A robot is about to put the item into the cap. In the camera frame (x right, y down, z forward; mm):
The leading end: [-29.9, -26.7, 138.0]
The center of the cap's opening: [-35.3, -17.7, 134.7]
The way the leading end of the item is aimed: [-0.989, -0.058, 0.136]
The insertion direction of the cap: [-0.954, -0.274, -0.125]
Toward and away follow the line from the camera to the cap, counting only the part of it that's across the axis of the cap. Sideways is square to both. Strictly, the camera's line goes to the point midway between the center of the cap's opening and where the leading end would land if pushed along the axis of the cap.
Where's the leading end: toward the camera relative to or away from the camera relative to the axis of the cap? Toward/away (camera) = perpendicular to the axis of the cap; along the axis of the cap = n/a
Away

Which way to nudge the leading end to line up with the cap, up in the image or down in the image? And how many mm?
Down, 9.8 mm

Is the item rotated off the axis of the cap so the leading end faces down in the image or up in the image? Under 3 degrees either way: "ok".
Down

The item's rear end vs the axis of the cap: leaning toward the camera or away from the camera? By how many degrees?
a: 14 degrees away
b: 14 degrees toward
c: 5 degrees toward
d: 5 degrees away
b
